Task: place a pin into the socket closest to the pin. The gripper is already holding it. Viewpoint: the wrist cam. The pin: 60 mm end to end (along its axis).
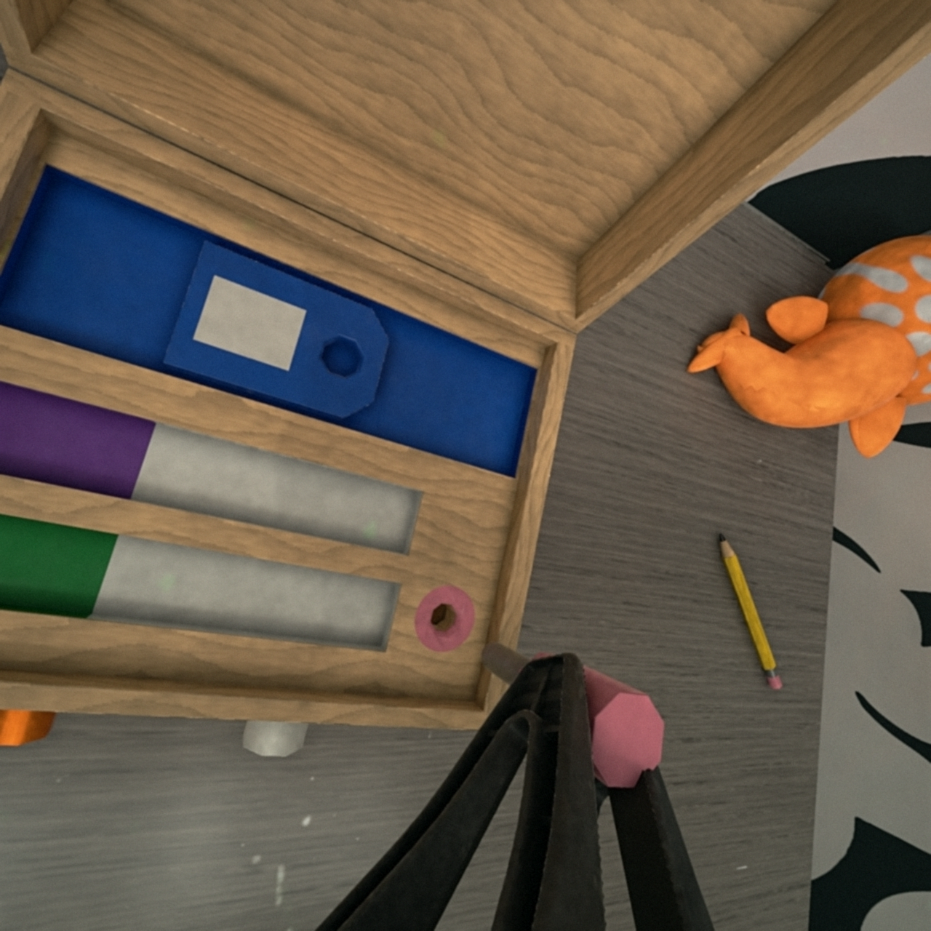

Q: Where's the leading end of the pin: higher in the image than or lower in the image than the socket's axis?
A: Lower

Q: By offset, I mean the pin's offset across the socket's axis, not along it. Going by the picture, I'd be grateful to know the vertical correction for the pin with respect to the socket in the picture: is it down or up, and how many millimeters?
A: Up, 4.0 mm

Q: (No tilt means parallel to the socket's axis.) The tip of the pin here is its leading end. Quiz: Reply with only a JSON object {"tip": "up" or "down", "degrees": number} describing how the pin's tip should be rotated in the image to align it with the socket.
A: {"tip": "up", "degrees": 4}

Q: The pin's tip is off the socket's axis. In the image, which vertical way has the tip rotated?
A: Down
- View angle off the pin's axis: 27°
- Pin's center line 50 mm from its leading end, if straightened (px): (609, 733)

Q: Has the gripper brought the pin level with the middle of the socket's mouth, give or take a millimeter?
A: No
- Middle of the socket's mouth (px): (445, 618)
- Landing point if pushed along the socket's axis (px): (453, 629)
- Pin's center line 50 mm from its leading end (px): (593, 717)
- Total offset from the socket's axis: 0.49 cm
